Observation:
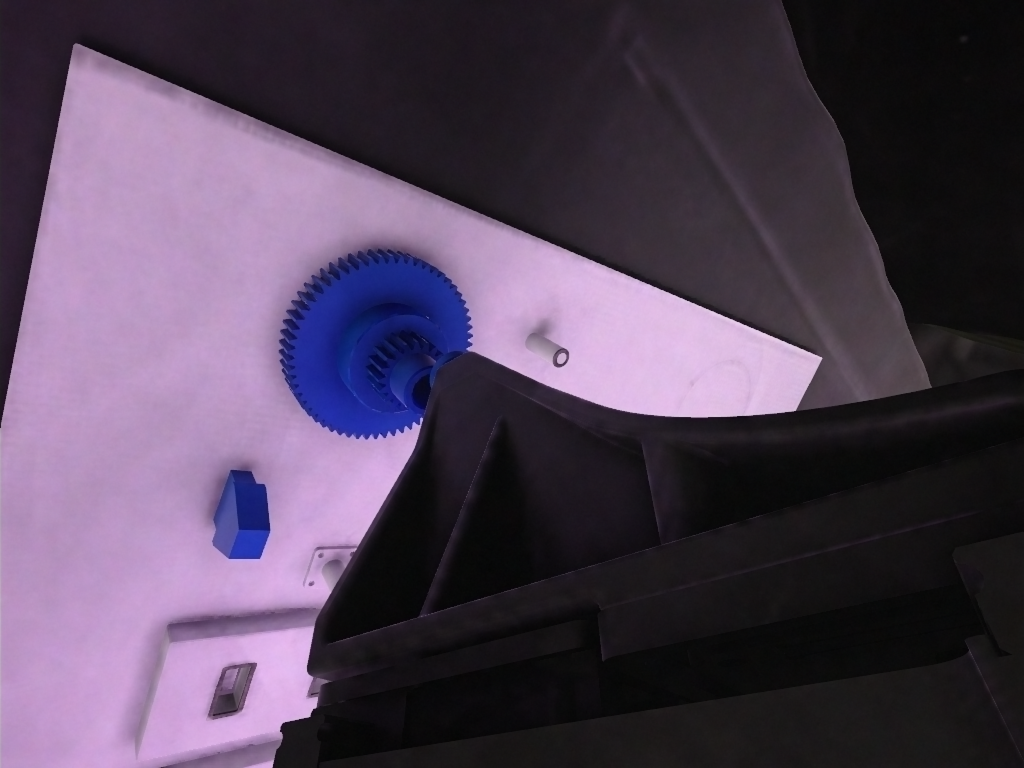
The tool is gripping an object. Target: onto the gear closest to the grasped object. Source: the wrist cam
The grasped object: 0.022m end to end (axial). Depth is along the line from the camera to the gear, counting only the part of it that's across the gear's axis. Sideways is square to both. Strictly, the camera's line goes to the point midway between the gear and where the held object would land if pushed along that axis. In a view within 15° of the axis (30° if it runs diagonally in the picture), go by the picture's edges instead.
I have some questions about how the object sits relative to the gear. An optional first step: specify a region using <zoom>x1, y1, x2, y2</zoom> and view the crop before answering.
<zoom>370, 300, 520, 450</zoom>
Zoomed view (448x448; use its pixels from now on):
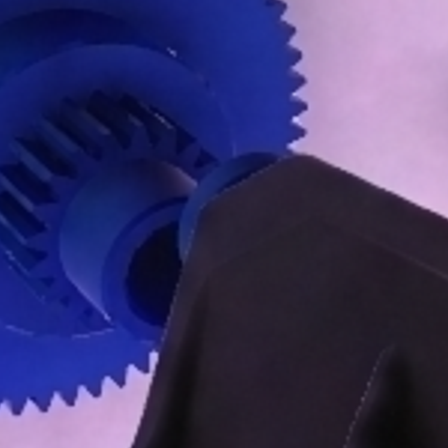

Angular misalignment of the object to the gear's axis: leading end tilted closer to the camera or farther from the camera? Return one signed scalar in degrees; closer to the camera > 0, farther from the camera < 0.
-4

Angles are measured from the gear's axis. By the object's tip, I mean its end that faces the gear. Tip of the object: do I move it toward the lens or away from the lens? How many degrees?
Toward the lens, 4°

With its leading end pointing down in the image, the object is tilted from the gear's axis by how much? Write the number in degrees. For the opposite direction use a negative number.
0
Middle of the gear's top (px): (178, 273)
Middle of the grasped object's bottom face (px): (248, 224)
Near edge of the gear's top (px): (125, 229)
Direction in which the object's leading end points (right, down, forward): [-0.51, -0.35, 0.78]
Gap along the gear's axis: 2.5 mm
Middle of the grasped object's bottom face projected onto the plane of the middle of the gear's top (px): (236, 214)
